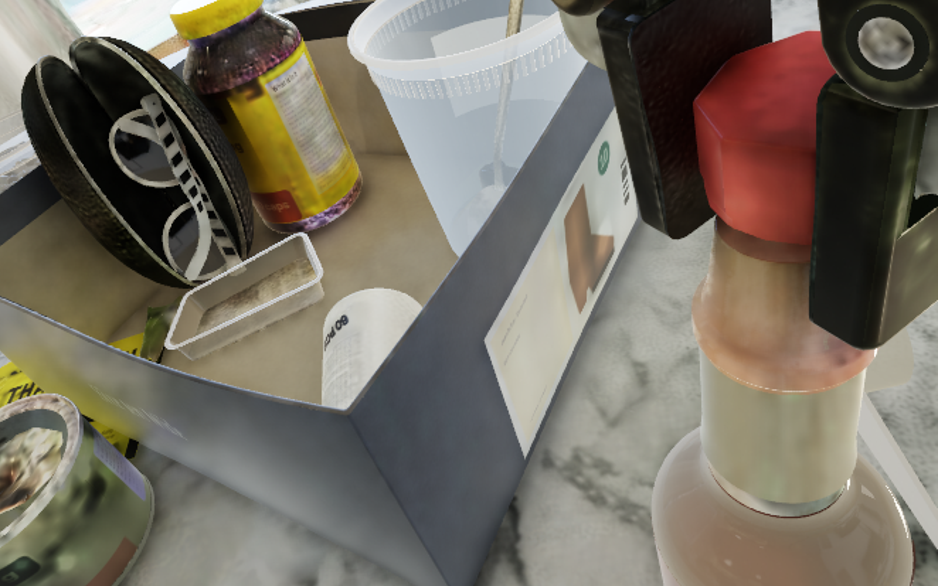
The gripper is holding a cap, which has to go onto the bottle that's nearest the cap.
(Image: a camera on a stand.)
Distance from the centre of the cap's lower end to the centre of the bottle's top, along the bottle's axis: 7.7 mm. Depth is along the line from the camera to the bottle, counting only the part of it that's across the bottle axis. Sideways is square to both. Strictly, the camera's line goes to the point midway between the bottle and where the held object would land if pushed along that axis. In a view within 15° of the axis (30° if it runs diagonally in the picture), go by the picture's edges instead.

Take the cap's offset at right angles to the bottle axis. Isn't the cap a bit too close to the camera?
Yes

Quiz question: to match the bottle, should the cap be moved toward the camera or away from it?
Away from it

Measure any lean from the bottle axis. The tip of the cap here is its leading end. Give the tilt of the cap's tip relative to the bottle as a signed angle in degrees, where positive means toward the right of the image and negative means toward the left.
+2°

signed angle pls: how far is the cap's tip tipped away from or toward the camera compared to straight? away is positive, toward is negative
+4°

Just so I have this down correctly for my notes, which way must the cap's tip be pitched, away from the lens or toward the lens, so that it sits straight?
Toward

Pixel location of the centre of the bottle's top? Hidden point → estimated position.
x=786, y=219

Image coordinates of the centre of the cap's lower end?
x=807, y=177

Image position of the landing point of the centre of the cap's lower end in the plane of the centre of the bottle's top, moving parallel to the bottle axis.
x=804, y=222

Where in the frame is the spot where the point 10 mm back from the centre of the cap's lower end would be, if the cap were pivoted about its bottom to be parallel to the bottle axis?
x=812, y=112
